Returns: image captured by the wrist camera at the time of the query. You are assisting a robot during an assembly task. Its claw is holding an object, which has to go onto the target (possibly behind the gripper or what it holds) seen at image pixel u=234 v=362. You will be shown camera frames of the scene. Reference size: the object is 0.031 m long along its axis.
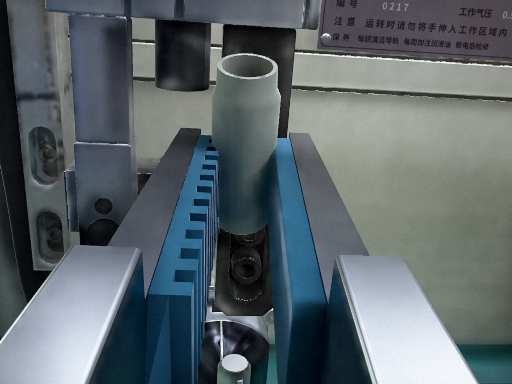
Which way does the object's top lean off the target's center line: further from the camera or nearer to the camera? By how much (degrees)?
19° nearer

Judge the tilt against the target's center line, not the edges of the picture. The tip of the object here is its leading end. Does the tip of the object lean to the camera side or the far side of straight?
It leans to the far side, by 19°.

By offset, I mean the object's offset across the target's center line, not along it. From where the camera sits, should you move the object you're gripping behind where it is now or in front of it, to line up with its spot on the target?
Behind

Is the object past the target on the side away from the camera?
No
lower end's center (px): (241, 216)
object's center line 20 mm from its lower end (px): (244, 125)
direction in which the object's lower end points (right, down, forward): [-0.05, 0.78, 0.62]
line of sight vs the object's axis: 48°
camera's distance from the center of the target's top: 11.4 cm
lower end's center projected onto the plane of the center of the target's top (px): (231, 371)
